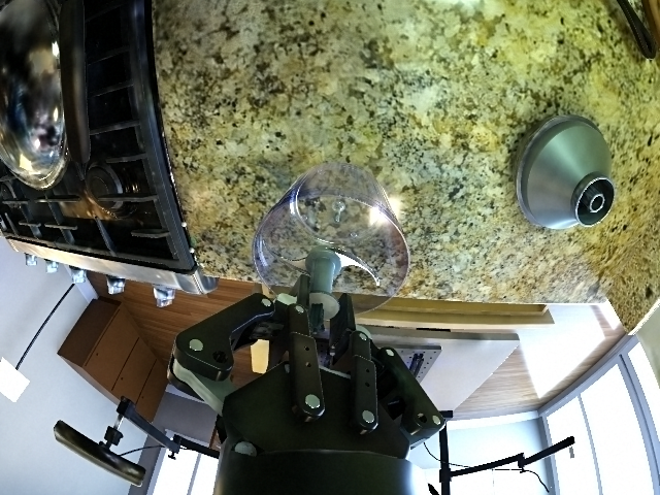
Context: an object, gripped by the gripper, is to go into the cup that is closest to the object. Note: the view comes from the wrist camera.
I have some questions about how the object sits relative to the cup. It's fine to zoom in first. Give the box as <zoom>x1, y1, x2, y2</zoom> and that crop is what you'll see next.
<zoom>170, 130, 480, 440</zoom>
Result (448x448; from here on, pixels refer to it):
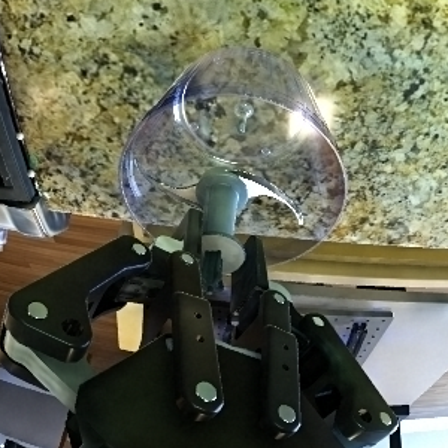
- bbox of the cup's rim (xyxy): [122, 95, 343, 265]
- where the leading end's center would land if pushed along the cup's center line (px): [223, 182]
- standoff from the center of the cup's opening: 1.8 mm
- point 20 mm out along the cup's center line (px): [226, 220]
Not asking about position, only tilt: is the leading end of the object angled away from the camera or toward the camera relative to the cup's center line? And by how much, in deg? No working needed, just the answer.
6° away
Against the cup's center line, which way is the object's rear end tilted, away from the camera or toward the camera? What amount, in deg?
6° toward
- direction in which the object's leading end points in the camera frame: [0.04, -0.54, 0.84]
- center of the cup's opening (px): [230, 195]
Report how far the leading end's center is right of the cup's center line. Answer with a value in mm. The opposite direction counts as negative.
-5.4
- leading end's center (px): [222, 184]
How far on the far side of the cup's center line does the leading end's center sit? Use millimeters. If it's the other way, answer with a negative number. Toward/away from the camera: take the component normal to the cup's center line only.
-9.2
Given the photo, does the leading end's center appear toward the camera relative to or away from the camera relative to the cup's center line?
toward
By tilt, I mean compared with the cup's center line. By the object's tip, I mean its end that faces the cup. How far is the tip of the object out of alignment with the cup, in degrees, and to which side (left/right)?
3 degrees, left
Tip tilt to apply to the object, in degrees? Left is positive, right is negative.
-3°
